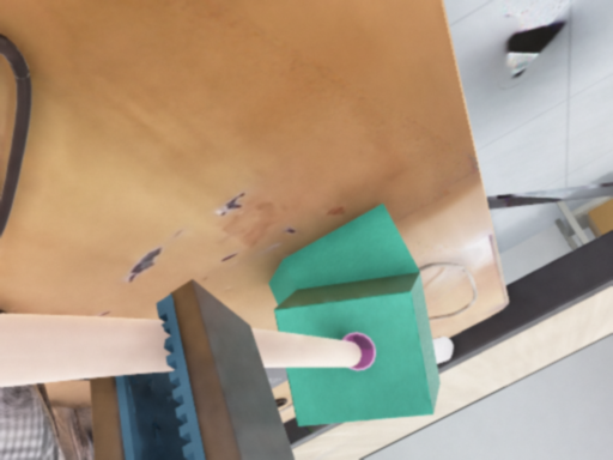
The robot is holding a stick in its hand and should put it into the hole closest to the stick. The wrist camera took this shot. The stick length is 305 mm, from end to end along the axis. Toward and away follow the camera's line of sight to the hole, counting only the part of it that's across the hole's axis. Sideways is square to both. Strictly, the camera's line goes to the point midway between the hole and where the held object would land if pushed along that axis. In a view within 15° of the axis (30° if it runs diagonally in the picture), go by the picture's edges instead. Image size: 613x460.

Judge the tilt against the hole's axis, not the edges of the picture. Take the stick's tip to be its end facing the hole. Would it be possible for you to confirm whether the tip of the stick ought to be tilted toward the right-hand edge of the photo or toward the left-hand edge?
It ought to be tilted toward the left-hand edge.
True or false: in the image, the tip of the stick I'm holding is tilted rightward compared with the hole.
True
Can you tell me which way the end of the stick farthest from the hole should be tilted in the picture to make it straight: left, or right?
Right
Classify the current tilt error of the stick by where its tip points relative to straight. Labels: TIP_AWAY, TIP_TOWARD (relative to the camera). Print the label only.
TIP_AWAY
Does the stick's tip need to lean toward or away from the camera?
It needs to lean toward the camera.
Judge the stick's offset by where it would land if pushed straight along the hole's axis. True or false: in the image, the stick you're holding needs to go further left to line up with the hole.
False
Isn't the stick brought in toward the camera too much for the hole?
No
